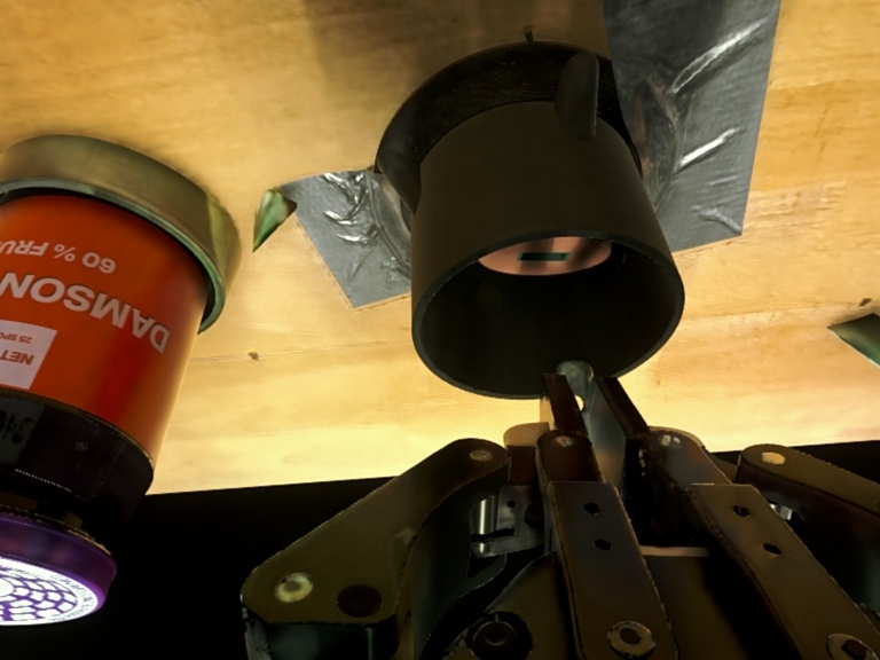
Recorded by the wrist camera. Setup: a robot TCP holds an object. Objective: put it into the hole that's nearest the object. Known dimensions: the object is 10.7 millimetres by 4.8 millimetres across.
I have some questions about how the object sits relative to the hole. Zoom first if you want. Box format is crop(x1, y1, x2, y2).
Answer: crop(470, 180, 730, 440)
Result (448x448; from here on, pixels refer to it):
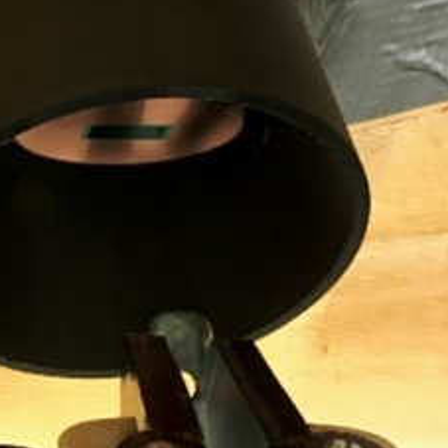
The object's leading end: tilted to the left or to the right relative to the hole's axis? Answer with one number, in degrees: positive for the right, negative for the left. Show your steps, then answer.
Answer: Leading end at (179, 312)
10 mm back along its center line: (180, 370)
If it were straight, that would be at (181, 370)
The difference has a component of 0.4 px to the left
At about 5.97 px/mm, that's 0.4 / 5.97 = 0.1 mm
Its back end leans asin(0.1 / 10) = 1° that way, so its leading end points to the right
Answer: 1
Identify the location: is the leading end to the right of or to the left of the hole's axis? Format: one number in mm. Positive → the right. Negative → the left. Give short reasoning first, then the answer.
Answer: Leading end at (179, 312), hole at (126, 132)
Gap along the axis ≈ 34.2 mm
Pushed straight in, it lands at (172, 124)
Its miss has a component of 46.3 px to the right
Scale that way ≈ 5.59 px/mm
Offset = 46.3 / 5.59 = 8.3 mm
Answer: 8.3
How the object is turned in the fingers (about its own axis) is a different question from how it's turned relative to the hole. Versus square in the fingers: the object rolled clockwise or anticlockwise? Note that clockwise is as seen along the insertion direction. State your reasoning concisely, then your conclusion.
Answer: Across its leading end, its midline runs from (153, 314) to (205, 311)
Square in the fingers, that would run from (153, 312) to (205, 313)
So it's rolled about 24° anticlockwise
Answer: anticlockwise
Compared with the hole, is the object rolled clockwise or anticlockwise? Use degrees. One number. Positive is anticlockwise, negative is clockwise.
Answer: 25
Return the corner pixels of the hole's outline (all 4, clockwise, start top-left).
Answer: (91, 125), (168, 125), (160, 139), (85, 139)
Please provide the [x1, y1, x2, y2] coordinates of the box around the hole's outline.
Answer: [85, 125, 168, 139]
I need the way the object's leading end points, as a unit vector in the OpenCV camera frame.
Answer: [0.02, -0.98, 0.20]
